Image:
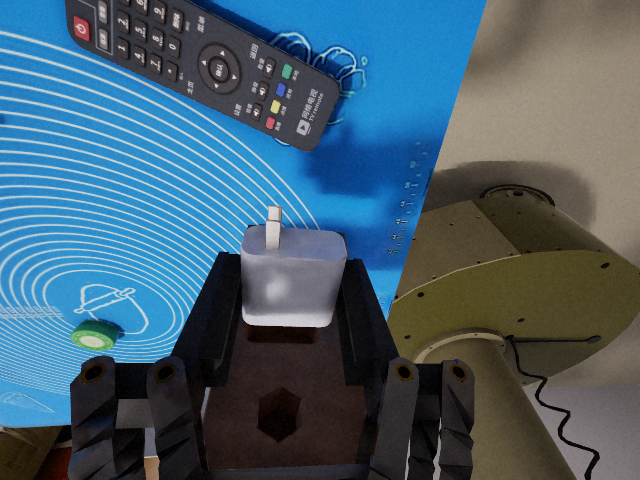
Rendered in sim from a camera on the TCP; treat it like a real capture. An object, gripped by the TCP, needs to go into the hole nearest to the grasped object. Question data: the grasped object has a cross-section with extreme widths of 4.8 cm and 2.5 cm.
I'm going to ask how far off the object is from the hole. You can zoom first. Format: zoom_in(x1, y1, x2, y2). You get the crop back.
zoom_in(180, 200, 460, 480)
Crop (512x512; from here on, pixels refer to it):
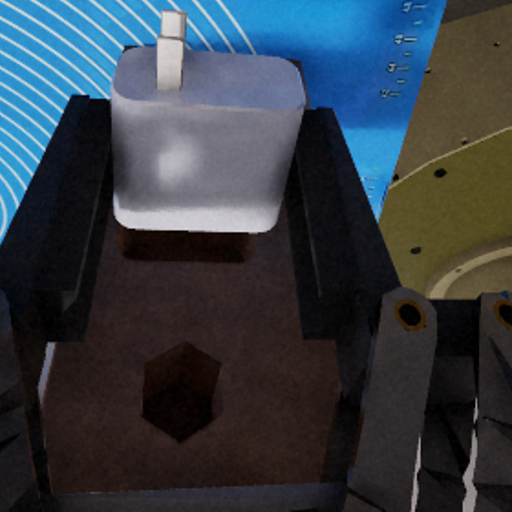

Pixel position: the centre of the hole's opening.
x=189, y=228

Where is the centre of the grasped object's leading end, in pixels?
x=198, y=197

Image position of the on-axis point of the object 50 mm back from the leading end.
x=212, y=60

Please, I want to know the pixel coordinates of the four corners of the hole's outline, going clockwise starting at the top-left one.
x=124, y=196, x=254, y=201, x=258, y=263, x=114, y=260

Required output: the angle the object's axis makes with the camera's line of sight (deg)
41.5 deg

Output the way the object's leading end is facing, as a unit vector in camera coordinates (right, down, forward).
[-0.13, 0.82, 0.56]

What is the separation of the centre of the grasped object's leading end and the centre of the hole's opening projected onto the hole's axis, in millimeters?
31.6 mm

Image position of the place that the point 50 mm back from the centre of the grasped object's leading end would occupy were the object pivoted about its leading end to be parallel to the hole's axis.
x=215, y=70

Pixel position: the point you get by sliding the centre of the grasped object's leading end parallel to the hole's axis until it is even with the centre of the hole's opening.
x=190, y=254

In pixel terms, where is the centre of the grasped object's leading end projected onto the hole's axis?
x=196, y=171

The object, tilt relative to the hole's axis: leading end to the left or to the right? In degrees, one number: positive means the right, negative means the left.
1.3

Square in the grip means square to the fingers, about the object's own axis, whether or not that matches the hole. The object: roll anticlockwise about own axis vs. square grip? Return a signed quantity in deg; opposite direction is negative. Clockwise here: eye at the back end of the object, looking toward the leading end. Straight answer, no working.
-0.1

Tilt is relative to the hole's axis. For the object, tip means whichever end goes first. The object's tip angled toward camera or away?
toward

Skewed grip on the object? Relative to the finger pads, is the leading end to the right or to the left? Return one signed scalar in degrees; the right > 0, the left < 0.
-0.6

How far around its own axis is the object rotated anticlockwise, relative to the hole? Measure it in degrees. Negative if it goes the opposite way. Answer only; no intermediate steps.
-0.5

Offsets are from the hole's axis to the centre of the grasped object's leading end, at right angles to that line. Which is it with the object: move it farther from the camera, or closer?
Move it farther from the camera, 10.0 mm.

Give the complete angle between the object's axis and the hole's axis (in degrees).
4.5 deg
